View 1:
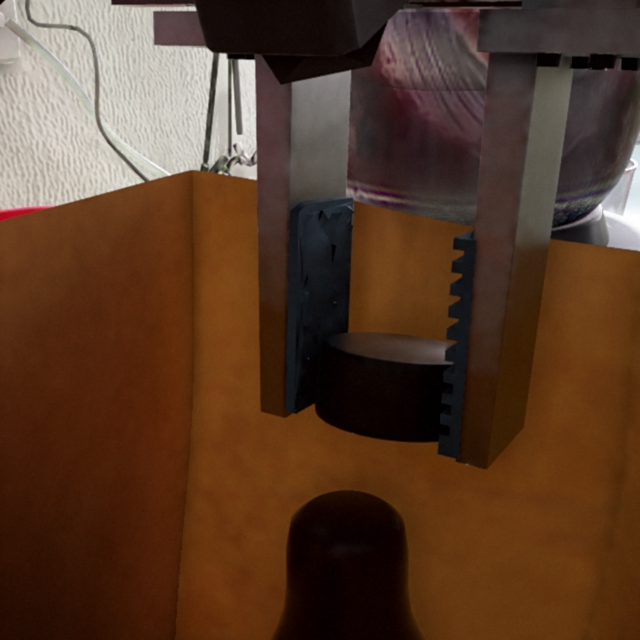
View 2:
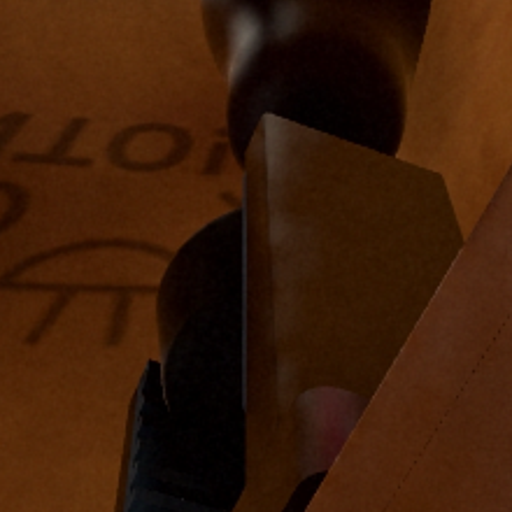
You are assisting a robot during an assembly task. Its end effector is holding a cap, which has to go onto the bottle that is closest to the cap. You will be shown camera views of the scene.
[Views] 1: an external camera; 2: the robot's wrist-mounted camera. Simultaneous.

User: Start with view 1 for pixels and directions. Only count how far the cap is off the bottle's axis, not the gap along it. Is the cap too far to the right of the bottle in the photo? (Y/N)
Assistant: Y
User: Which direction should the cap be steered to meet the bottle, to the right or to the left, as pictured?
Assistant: It should be steered to the left.
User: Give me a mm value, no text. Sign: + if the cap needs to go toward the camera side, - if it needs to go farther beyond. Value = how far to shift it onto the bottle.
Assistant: -3.8
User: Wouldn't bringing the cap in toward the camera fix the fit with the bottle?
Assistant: No
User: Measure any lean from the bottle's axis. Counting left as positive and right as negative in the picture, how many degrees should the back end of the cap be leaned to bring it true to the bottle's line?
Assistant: 6°
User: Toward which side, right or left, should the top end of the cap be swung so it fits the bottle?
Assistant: left
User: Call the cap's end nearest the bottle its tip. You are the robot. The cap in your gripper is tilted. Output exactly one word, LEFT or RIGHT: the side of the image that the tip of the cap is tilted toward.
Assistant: LEFT
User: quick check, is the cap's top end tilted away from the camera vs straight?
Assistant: yes
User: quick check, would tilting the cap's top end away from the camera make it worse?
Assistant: yes
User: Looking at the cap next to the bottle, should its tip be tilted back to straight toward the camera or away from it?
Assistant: Its tip should be tilted back away from the camera.
